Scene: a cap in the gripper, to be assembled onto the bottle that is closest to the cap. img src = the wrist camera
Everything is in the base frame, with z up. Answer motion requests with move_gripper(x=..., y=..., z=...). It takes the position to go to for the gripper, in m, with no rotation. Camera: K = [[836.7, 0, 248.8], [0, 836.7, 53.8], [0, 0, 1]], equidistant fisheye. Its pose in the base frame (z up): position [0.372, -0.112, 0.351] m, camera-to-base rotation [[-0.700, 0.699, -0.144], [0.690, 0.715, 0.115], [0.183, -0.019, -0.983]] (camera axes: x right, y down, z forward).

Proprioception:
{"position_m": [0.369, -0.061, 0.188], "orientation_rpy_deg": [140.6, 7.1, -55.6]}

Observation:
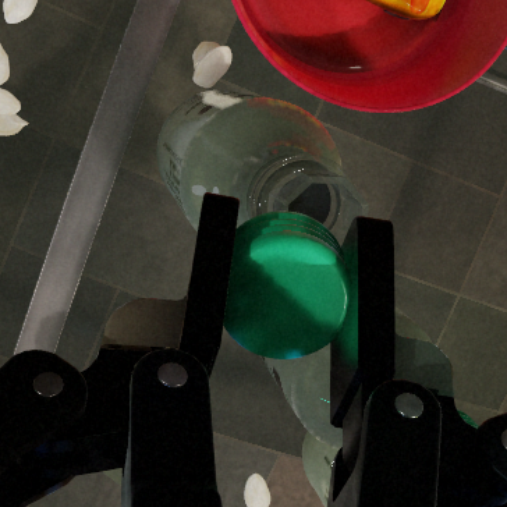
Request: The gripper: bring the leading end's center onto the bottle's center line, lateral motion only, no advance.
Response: move_gripper(x=0.355, y=-0.059, z=0.188)

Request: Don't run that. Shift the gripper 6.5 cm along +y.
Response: move_gripper(x=0.369, y=0.004, z=0.188)

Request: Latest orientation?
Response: [140.6, 7.1, -55.6]
